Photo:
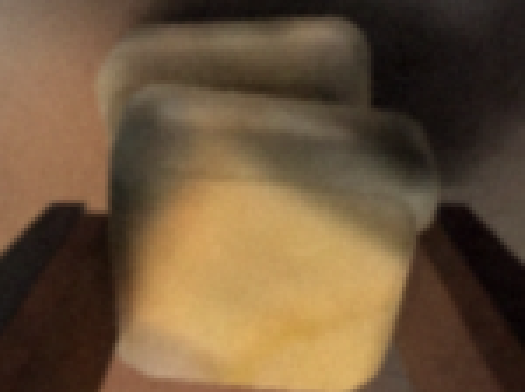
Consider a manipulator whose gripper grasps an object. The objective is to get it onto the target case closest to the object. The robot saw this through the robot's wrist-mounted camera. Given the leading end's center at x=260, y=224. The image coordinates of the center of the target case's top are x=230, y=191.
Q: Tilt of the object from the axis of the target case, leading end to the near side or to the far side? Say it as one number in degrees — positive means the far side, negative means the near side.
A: 3.7

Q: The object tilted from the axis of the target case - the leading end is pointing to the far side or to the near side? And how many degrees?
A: Far side, 3.7°

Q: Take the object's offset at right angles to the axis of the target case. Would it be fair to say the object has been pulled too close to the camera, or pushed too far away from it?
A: pulled

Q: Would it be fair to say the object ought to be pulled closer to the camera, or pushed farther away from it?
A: pushed

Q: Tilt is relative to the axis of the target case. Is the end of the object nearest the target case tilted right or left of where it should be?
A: left

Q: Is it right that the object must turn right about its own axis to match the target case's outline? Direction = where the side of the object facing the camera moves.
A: No

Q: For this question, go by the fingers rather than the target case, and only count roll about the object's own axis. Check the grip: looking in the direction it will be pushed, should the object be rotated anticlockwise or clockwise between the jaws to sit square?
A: It should be rotated anticlockwise between the jaws.

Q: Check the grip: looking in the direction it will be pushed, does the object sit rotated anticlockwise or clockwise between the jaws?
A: It sits rotated clockwise between the jaws.

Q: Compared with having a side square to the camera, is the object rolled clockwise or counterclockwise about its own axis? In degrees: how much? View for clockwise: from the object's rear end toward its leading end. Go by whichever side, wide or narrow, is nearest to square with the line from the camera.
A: Clockwise, 7.4°
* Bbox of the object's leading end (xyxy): [120, 74, 438, 338]
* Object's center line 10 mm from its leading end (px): x=260, y=277
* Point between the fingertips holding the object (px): x=256, y=274
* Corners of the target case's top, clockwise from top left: x=93, y=82, x=344, y=76, x=349, y=285, x=144, y=278
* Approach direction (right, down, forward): [0.19, -0.68, 0.71]
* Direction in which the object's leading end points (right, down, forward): [0.02, -0.68, 0.73]
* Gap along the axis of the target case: 7.4 mm
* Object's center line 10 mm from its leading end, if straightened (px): x=244, y=277
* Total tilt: 9.8°
